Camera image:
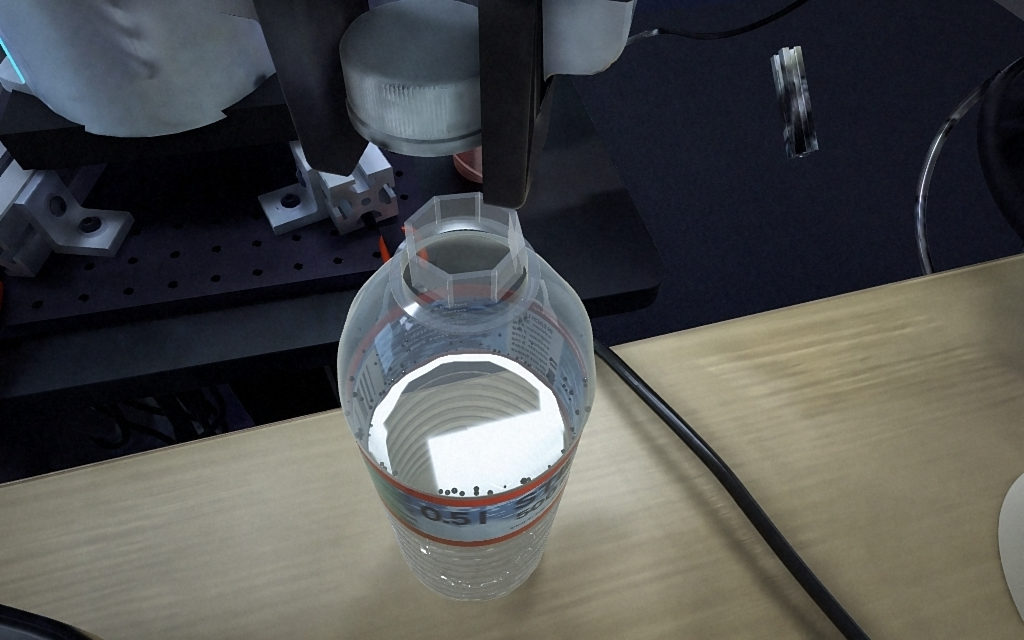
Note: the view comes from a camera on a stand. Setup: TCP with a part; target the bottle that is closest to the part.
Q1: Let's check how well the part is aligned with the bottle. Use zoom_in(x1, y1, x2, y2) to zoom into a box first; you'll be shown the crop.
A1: zoom_in(220, 0, 570, 350)
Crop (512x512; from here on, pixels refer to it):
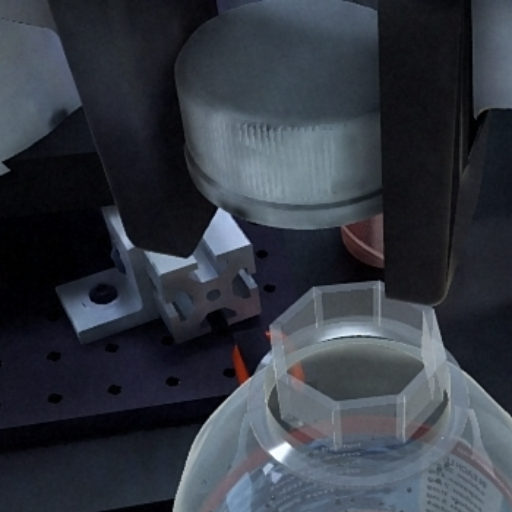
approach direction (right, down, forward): [-0.04, 0.58, 0.81]
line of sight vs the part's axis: 56°
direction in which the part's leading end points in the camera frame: [-0.03, 0.59, 0.80]
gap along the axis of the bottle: 19 mm
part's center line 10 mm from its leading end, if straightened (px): [303, 74]
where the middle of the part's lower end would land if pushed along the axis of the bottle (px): [318, 272]
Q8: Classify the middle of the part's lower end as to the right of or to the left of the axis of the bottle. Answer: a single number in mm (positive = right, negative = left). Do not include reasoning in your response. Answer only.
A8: -5
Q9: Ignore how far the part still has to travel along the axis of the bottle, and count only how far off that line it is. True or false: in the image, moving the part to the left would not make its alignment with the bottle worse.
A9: False
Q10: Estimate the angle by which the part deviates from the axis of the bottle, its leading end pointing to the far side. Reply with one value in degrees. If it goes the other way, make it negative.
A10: -1
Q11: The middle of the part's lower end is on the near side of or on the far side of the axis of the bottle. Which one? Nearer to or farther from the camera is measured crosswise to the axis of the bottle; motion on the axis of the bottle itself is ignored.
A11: far side
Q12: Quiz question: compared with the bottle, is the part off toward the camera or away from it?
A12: Away from it
